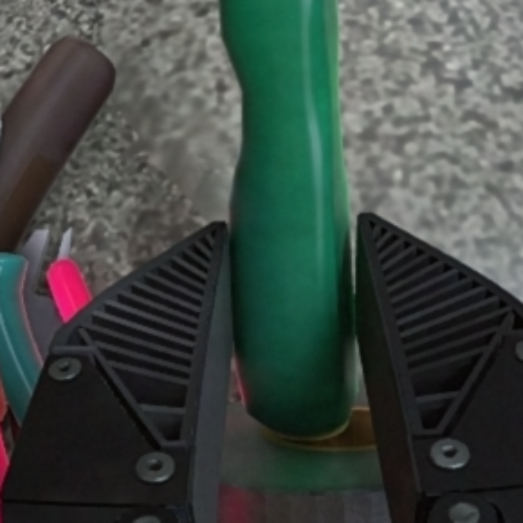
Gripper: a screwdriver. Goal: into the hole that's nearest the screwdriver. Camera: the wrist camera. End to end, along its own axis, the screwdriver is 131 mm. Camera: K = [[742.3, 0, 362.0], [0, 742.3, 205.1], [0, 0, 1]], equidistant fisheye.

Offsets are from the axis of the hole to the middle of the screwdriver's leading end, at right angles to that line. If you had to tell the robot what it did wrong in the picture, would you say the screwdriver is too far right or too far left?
I'd say it's too far left.
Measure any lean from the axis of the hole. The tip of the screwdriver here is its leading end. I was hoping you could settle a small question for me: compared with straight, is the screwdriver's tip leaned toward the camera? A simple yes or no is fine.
No
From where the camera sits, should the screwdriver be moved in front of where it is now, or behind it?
behind
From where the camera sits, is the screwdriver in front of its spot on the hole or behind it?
in front
